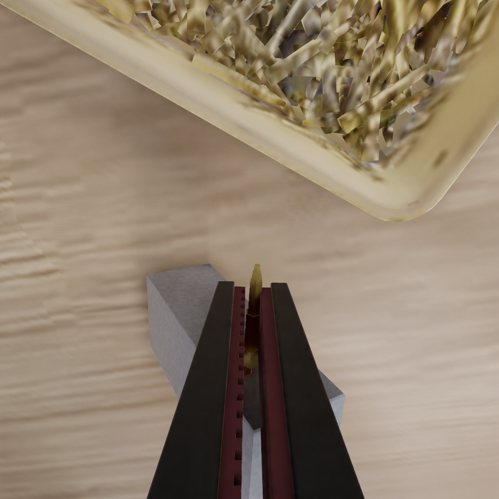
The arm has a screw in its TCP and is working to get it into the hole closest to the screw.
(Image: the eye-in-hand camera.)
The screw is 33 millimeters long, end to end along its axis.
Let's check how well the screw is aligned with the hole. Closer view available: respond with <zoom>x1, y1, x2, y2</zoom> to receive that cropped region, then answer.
<zoom>160, 260, 320, 420</zoom>
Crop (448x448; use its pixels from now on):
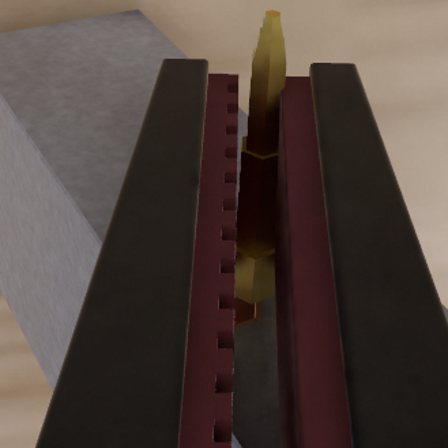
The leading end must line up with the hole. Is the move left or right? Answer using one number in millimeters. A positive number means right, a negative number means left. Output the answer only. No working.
-3
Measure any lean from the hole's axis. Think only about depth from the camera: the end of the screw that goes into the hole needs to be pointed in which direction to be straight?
Toward the camera
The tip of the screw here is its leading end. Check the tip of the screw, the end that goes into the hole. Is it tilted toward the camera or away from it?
Away from it
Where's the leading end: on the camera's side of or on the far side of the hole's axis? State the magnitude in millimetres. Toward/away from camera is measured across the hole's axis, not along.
0 mm
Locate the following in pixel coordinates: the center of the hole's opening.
(226, 304)
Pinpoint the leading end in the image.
(251, 283)
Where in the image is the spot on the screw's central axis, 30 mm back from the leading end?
(270, 41)
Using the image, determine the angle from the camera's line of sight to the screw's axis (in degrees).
48°
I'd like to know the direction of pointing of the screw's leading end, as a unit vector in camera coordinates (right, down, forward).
[-0.06, 0.89, 0.45]
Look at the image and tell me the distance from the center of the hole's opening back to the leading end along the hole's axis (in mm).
3 mm
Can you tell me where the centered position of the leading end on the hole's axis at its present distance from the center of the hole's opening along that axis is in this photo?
(227, 283)
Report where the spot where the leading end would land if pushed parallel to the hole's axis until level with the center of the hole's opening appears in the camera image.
(250, 304)
